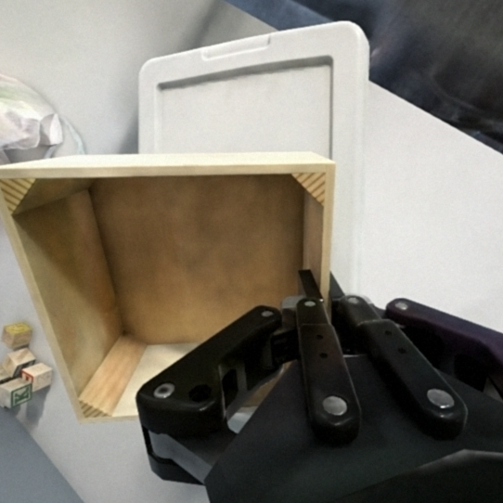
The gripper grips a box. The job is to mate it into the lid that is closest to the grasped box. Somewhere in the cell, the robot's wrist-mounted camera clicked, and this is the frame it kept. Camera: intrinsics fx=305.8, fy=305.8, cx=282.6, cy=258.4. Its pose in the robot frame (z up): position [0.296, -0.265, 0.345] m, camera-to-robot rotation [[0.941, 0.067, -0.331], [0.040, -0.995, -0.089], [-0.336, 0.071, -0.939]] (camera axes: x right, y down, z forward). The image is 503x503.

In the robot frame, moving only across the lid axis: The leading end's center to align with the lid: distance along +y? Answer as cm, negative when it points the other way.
0.21

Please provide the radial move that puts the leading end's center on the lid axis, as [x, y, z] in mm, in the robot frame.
[-13.1, 2.1, 0.0]

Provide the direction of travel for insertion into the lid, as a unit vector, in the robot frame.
[0.00, 0.00, -1.00]

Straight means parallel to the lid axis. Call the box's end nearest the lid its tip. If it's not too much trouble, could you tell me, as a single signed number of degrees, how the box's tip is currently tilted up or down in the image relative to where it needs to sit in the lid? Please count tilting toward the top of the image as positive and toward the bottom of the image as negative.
+21.4°

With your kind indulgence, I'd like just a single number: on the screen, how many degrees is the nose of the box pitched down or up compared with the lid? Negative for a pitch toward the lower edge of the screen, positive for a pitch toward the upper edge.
+21.4°

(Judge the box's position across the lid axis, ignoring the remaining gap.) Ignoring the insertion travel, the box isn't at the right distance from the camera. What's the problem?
It's too close to the camera.

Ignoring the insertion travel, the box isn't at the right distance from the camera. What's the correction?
Move it farther from the camera.

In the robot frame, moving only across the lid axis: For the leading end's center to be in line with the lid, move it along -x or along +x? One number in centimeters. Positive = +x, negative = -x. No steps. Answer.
-1.31

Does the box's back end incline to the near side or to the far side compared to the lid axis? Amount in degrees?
21.5° to the near side

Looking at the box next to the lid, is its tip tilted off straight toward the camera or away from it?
Its tip is tilted off away from the camera.

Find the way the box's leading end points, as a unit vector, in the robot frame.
[-0.40, 0.30, -0.87]

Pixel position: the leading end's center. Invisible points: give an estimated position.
[208, 261]

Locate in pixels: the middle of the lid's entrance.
[232, 252]

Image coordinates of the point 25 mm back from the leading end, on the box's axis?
[201, 278]

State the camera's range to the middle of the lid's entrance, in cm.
25.6 cm

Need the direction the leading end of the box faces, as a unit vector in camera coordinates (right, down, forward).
[-0.07, -0.39, 0.92]

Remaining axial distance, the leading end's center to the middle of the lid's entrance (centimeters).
5.53 cm

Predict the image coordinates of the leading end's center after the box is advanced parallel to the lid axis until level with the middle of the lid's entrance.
[246, 255]
